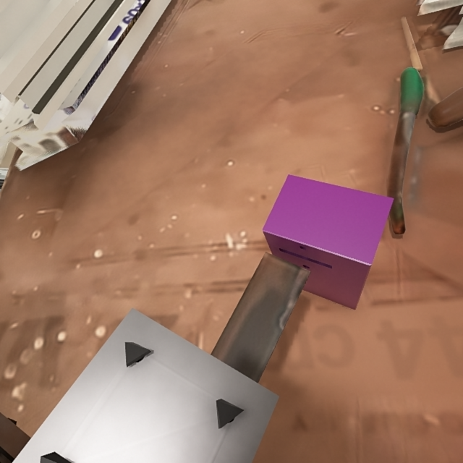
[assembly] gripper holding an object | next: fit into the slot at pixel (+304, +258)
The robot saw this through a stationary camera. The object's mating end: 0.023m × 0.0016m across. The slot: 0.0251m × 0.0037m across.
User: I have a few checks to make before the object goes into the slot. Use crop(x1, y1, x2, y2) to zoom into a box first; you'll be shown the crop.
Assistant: crop(210, 230, 390, 410)
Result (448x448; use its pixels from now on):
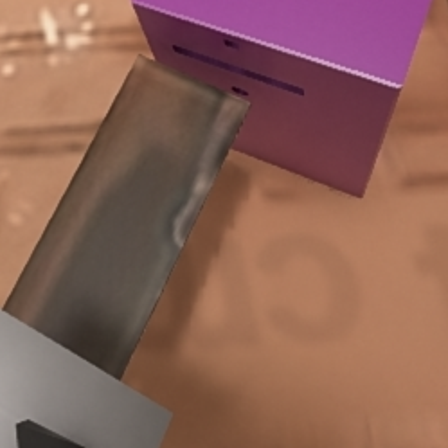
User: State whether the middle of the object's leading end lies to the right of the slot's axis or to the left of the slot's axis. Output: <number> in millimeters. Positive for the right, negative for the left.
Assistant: -6.5
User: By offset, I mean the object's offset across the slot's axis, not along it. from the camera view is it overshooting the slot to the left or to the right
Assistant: to the left
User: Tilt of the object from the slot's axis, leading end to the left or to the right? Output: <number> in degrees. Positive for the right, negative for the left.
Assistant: +3
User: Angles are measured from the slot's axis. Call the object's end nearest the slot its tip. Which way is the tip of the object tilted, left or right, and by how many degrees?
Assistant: Right, 3 degrees
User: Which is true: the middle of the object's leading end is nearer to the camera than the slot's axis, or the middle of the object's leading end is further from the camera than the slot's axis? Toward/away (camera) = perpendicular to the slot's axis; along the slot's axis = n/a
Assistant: Further
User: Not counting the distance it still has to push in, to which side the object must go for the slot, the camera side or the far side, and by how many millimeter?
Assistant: To the camera side, 2.9 mm.
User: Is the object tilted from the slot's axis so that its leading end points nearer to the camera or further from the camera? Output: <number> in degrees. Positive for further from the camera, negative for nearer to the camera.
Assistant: +1
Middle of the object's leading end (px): (193, 78)
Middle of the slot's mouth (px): (236, 69)
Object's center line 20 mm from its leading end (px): (145, 173)
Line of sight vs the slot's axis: 72°
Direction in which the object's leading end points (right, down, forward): [0.48, -0.82, 0.30]
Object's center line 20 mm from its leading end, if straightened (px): (151, 176)
